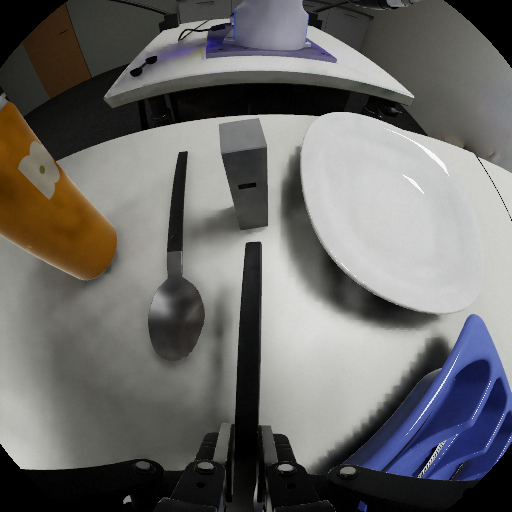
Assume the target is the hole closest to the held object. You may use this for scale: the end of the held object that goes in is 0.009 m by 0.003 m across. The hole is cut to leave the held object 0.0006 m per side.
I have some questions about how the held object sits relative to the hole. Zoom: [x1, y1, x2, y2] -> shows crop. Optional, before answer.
[160, 170, 310, 320]
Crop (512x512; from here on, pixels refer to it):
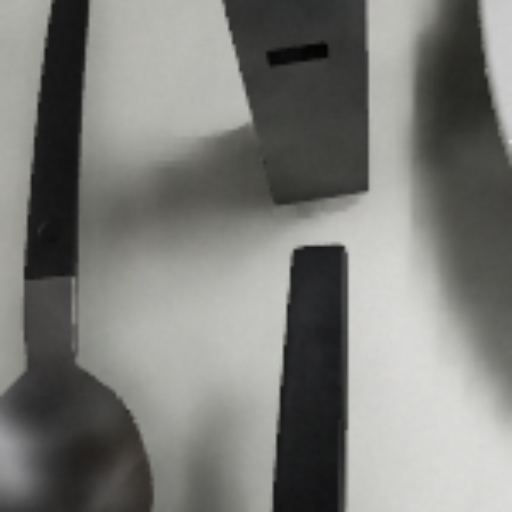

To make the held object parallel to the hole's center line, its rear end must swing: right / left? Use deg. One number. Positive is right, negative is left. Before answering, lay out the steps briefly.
Leading end at [320, 245]
30 mm back along its center line: [311, 438]
If it were straight, that would be at [350, 437]
The difference has a component of 38.4 px left
At about 7.07 px/mm, that's 38.4 / 7.07 = 5.4 mm
Its rear end leans asin(5.4 / 30) = 10° that way, so its leading end points right
Answer: 10

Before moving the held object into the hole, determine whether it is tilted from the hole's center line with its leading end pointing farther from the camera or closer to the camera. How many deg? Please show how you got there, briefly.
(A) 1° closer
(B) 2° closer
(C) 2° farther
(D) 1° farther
If it were straight, the held object would be seen about 66° from end-on
It's seen about 64° from end-on
Its rear end leans 66 - 64 = 2° closer to the camera, so its leading end points farther from the camera
Answer: C

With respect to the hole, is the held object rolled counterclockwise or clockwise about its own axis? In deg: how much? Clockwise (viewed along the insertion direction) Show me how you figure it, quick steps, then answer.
Across its leading end, its midline runs from [294, 248] to [347, 243]
Matched to the hole, that would run from [293, 245] to [347, 246]
So it's rolled about 11° counterclockwise
Answer: Counterclockwise, 11°

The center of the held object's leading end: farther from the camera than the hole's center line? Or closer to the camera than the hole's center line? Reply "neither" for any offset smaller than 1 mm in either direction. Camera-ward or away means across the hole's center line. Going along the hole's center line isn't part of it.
Farther

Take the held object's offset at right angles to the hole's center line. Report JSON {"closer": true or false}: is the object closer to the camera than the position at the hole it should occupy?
{"closer": false}

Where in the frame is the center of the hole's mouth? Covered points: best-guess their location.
[297, 54]

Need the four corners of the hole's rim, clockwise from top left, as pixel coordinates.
[265, 51], [327, 41], [329, 57], [268, 67]

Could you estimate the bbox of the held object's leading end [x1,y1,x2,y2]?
[291, 239, 349, 252]

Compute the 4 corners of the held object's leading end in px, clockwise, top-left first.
[291, 243], [344, 239], [349, 248], [297, 252]

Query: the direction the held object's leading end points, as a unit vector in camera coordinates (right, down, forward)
[0.04, -0.92, 0.38]

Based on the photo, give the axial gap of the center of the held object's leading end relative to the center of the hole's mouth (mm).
32.4 mm

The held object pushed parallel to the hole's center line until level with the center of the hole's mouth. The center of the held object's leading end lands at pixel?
[294, 79]

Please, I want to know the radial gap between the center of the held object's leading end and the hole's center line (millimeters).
6.9 mm

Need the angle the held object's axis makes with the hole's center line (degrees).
11°
